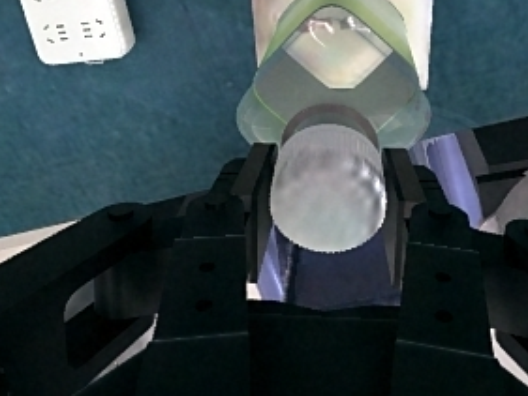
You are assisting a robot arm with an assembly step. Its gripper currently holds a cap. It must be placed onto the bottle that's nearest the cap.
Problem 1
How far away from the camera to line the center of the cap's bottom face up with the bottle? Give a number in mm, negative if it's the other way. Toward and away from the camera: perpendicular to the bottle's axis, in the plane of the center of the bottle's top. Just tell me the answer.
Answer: 0

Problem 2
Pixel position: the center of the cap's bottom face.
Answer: [329, 170]

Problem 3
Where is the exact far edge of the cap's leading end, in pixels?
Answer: [325, 213]

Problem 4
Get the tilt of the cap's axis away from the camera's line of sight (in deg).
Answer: 35

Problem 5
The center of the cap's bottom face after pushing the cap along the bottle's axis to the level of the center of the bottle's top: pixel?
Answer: [330, 148]
